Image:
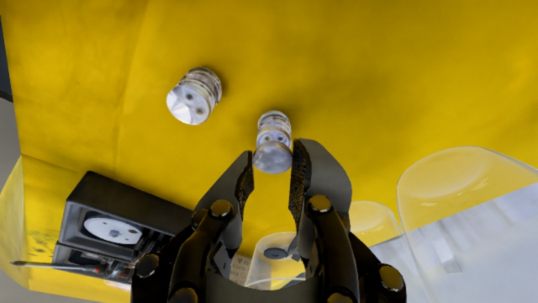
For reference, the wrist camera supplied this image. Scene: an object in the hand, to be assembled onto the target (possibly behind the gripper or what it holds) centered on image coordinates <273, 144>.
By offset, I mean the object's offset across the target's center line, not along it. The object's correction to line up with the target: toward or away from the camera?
Away
